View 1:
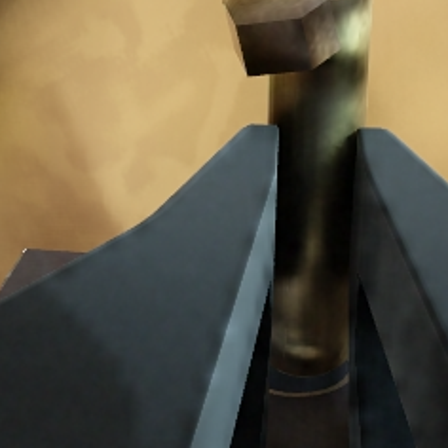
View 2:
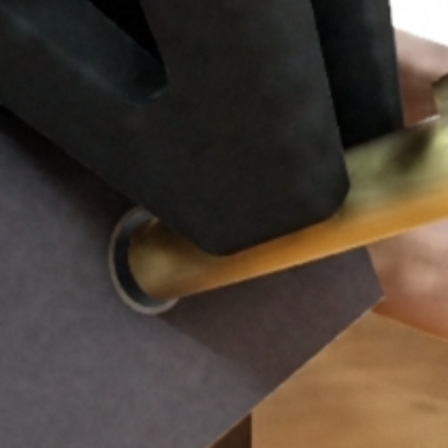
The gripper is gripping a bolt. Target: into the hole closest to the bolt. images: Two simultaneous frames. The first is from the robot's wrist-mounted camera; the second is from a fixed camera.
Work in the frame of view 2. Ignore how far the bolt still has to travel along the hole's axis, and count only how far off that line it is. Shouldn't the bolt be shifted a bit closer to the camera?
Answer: No
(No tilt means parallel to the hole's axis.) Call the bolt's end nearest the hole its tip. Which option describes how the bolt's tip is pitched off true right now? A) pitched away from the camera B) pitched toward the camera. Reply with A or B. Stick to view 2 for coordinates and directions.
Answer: A
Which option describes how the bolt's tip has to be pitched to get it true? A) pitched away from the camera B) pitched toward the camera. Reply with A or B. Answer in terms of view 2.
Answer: B
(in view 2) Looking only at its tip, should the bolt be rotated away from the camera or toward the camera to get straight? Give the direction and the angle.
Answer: Toward the camera, 2°
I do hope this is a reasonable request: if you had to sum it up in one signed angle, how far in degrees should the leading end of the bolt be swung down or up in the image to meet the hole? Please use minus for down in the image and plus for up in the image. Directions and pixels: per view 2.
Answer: +4°
